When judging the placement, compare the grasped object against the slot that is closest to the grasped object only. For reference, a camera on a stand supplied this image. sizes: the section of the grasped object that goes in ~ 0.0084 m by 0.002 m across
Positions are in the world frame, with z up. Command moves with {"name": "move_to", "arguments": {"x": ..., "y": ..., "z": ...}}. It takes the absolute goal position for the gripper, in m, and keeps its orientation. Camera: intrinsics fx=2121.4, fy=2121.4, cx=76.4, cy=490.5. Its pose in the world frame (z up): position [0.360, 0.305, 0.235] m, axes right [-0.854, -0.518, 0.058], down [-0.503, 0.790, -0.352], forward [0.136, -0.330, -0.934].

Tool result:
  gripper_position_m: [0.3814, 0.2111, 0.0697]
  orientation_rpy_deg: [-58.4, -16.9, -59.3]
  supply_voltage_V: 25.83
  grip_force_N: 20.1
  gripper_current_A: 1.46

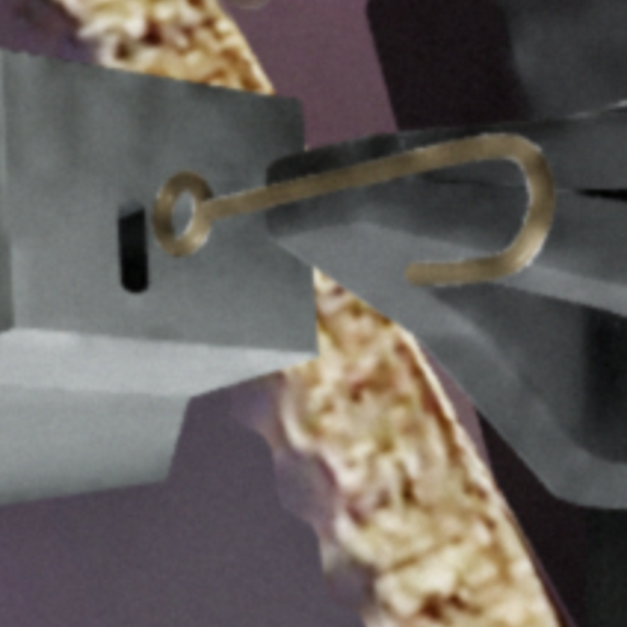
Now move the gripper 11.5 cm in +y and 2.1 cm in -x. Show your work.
Now at [0.3814, 0.2111, 0.0697]
Move by [-0.0210, 0.1150, 0.0000]
x: 0.3814 - 0.0210 = 0.3604
y: 0.2111 + 0.1150 = 0.3261
z: 0.0697 + 0.0000 = 0.0697
Answer: {"name": "move_to", "arguments": {"x": 0.3604, "y": 0.3261, "z": 0.0697}}
